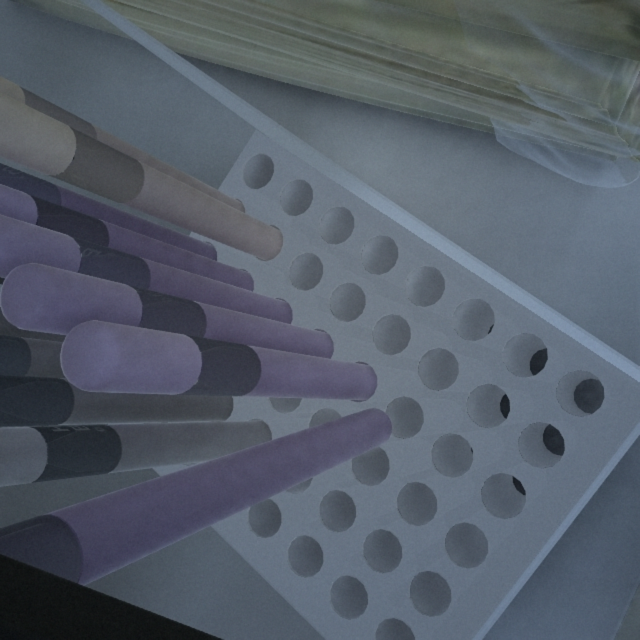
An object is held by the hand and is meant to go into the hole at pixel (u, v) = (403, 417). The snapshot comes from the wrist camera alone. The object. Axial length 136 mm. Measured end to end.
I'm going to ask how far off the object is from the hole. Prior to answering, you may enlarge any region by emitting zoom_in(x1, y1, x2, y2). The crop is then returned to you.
zoom_in(320, 360, 480, 520)
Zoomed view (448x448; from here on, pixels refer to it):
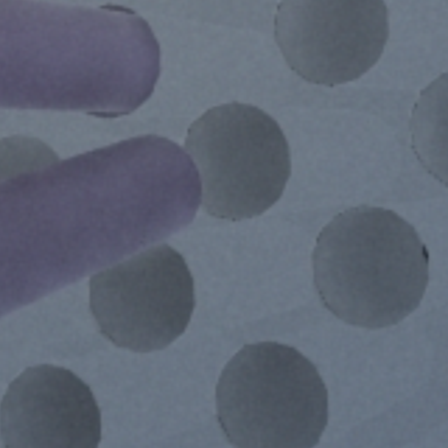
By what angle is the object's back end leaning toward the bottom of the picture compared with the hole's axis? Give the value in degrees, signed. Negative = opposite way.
7
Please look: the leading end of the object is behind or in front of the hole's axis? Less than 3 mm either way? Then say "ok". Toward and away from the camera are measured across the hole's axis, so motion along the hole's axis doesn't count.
Behind
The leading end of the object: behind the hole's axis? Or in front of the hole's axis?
Behind
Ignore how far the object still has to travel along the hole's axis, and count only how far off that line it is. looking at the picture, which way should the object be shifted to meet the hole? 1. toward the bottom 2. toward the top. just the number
2
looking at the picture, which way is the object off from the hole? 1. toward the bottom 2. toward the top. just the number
1
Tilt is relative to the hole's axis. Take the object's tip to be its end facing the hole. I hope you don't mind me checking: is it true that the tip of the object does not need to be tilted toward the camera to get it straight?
Yes
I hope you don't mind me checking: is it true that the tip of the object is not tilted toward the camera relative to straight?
No
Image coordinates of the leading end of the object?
(158, 185)
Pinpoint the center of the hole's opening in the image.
(233, 161)
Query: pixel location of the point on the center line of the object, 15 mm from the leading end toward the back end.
(87, 213)
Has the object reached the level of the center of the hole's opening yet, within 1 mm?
No
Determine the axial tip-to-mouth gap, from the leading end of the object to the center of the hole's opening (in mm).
3 mm
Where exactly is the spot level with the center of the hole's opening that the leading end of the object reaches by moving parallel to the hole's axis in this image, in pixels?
(171, 184)
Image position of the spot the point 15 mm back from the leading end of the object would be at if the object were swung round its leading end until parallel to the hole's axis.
(92, 189)
